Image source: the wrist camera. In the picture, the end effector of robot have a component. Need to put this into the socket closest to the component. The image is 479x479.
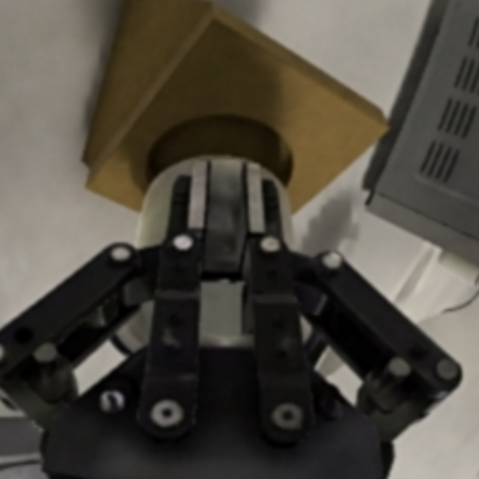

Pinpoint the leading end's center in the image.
(216, 208)
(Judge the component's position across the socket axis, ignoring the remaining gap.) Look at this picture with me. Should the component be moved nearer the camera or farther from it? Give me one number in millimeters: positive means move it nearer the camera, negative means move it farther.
+18 mm
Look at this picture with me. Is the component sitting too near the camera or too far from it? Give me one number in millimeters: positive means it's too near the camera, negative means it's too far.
-18 mm
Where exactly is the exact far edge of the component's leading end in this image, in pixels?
(218, 253)
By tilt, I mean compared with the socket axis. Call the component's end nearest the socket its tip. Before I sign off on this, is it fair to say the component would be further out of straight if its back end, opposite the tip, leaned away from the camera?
No
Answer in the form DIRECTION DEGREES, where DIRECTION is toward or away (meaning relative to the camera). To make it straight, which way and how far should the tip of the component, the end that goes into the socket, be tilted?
toward 5
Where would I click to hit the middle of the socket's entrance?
(219, 172)
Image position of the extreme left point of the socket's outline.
(145, 174)
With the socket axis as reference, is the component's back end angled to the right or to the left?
Left
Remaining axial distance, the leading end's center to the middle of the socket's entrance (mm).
10 mm
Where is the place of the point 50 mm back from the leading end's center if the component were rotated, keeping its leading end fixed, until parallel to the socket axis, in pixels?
(219, 285)
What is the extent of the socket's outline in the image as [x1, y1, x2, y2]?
[144, 114, 293, 219]
